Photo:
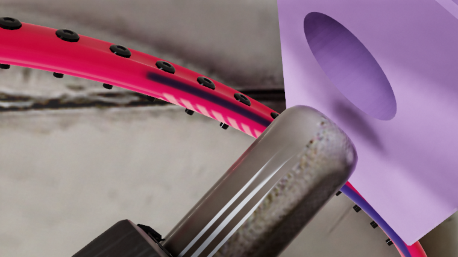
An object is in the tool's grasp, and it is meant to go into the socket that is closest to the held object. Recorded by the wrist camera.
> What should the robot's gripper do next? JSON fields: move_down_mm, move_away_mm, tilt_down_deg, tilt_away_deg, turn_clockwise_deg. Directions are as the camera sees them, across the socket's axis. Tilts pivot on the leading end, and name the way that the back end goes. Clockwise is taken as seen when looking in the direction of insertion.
{"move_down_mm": -4.9, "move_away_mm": -9.2, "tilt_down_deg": -8, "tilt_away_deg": -1, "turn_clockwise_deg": 0}
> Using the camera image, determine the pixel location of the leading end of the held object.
(330, 128)
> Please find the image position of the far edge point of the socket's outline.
(332, 82)
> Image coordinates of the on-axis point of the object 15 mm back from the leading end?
(259, 205)
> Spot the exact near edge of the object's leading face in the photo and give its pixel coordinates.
(340, 122)
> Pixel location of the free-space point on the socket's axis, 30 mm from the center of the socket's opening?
(160, 216)
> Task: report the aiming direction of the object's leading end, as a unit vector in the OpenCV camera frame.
[0.68, -0.72, 0.11]
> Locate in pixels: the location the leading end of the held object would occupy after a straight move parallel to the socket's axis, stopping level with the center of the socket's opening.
(353, 109)
